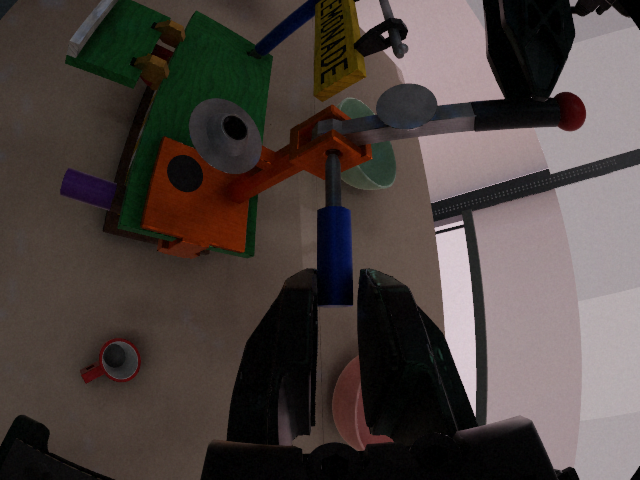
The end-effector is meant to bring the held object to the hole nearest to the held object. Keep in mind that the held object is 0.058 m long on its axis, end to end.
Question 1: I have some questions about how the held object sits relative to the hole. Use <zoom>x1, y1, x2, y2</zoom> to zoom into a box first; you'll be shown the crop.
<zoom>270, 90, 400, 220</zoom>
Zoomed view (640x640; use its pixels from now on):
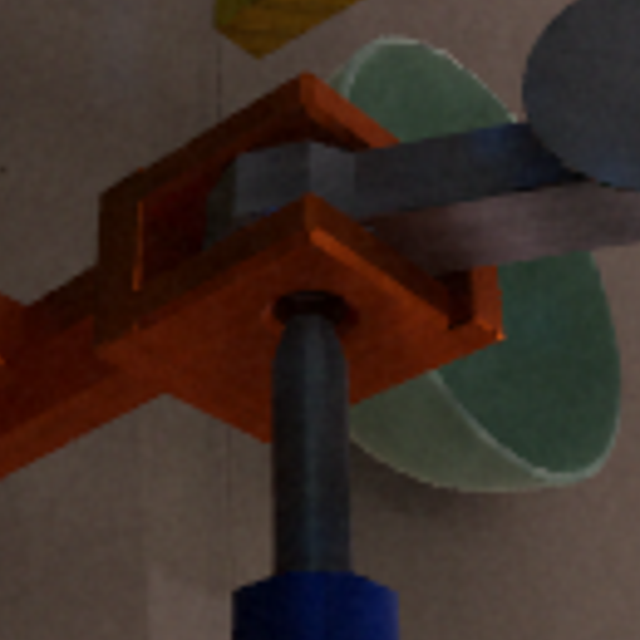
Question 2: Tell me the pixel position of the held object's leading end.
(308, 323)
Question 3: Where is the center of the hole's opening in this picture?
(310, 316)
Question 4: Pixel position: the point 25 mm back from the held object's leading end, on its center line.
(313, 609)
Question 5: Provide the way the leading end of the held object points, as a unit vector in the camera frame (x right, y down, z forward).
[0.00, -0.96, 0.29]
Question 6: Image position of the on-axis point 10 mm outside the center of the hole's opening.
(312, 418)
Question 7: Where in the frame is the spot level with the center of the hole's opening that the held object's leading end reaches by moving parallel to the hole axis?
(307, 285)
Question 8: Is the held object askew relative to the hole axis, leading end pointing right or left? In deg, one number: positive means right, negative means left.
0
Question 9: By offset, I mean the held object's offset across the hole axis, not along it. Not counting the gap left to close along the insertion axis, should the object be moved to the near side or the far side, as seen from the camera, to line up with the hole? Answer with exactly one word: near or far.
far
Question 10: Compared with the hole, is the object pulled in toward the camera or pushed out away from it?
Pulled in
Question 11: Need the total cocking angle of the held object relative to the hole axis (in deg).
0°
